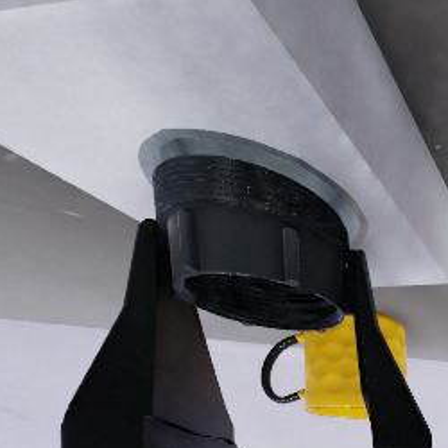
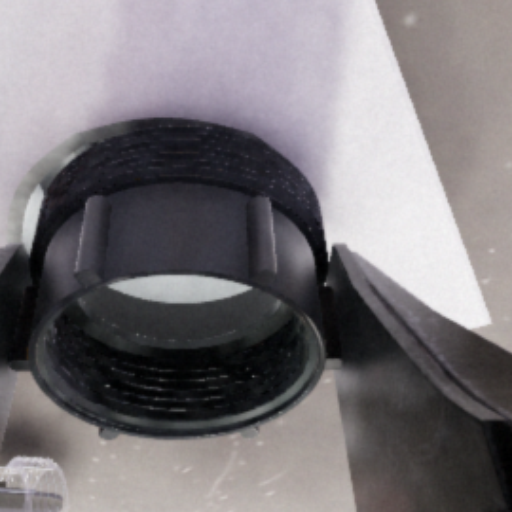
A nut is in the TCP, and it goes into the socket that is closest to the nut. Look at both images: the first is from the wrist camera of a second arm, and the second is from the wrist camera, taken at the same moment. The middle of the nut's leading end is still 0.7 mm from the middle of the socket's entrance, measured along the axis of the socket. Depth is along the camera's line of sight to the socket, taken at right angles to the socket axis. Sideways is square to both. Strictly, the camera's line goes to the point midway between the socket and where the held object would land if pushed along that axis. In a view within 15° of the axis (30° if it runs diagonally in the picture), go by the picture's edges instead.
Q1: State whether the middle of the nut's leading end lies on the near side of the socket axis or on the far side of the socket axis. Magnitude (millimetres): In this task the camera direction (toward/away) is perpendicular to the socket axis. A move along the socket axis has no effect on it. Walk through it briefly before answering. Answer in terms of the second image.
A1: The second image: leading end at [183, 227], socket at [166, 239]
The first image: leading end at [260, 213], socket at [267, 206]
Let g be the gap along the axis, d the offset away from the second image's camera, and s the offset to the right in the second image
s ≈ 3.4 mm
In the second image it looks -2.5 mm out along the axis: 0.73 g + 0.68 d - 0.01 s = -2.5
In the first image it looks 2.8 mm out along the axis: 0.89 g - 0.45 d + 0.1 s = 2.8
Solving: g = 0.6 mm, d = -4.3 mm
Final answer: Near side, 4.3 mm
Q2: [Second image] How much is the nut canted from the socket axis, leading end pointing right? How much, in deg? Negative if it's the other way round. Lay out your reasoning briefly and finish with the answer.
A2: Leading end at [183, 227]
30 mm back along its center line: [180, 355]
If it were straight, that would be at [182, 353]
The difference has a component of 2.6 px left
At about 5.77 px/mm, that's 2.6 / 5.77 = 0.5 mm
Its tail end leans asin(0.5 / 30) = 1° that way, so its leading end points right
Final answer: 1
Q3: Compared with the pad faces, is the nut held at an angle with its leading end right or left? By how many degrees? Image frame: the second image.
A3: 0°
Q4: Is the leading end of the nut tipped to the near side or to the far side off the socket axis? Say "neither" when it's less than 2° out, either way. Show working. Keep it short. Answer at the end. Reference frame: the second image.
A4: If it were straight, the nut would be seen about 46° from end-on
It's seen about 47° from end-on
Its tail end leans 47 - 46 = 1° to the far side, so its leading end points to the near side
Final answer: neither
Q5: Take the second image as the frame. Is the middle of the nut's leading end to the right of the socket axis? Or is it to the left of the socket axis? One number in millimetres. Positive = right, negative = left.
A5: 3.4
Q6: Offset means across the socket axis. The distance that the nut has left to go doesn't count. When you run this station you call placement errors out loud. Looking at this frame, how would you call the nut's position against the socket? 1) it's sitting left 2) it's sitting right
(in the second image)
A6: 2
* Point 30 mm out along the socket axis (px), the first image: [272, 295]
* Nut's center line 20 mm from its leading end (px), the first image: [264, 271]
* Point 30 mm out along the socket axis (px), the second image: [163, 364]
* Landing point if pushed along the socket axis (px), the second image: [183, 225]
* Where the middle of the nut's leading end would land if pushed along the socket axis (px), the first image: [260, 211]
